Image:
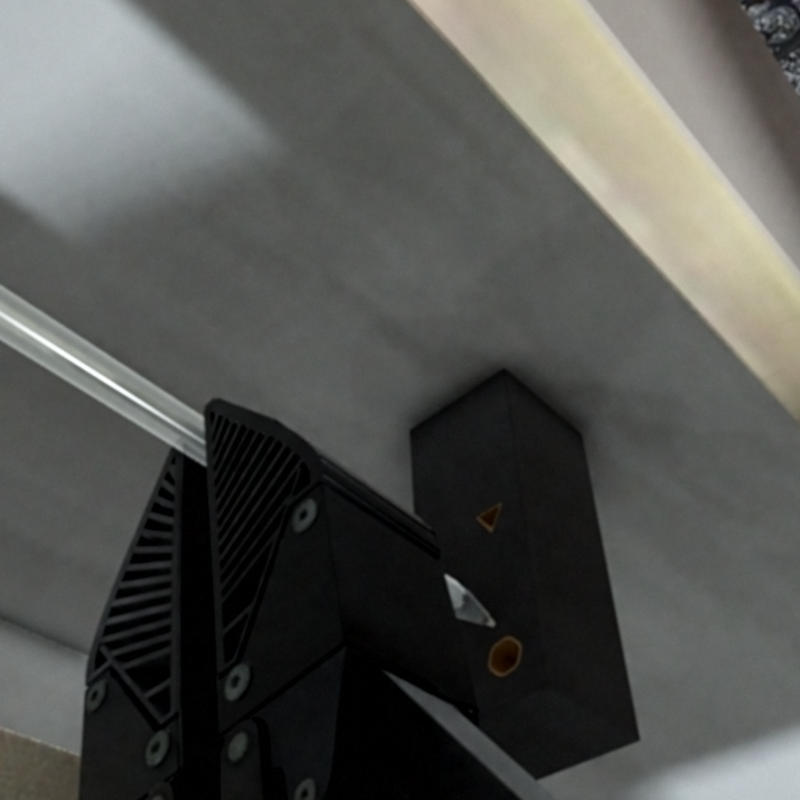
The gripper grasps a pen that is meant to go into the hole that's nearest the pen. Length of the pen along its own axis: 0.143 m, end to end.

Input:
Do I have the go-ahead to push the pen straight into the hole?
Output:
No. Shift the pen 5 mm down in the image and 6 mm away from the camera. Then slide it straight in.
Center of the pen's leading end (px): (493, 624)
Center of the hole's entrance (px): (504, 656)
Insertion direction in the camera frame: [0.67, 0.43, 0.61]
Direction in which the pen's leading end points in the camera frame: [0.68, 0.45, 0.59]
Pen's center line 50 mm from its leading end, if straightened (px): (338, 530)
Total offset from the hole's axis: 8 mm
